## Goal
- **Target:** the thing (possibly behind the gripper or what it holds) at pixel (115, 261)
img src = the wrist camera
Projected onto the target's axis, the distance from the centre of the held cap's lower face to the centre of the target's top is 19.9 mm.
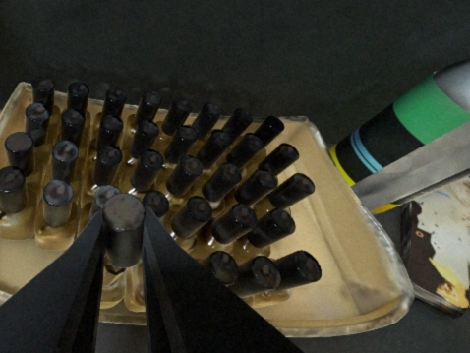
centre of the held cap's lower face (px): (124, 249)
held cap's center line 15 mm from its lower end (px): (123, 231)
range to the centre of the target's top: 14.6 cm
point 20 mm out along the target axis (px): (123, 249)
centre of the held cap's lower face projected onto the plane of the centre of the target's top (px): (115, 261)
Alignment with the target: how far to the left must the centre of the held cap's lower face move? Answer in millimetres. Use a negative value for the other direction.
0.1
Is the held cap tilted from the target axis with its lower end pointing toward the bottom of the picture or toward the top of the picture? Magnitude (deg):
10 deg down
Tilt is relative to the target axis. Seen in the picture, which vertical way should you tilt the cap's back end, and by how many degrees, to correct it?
Down, 10°
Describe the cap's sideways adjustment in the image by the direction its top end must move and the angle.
Right, 12°
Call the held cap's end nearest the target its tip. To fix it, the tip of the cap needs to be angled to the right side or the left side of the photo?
It needs to be angled to the left side.
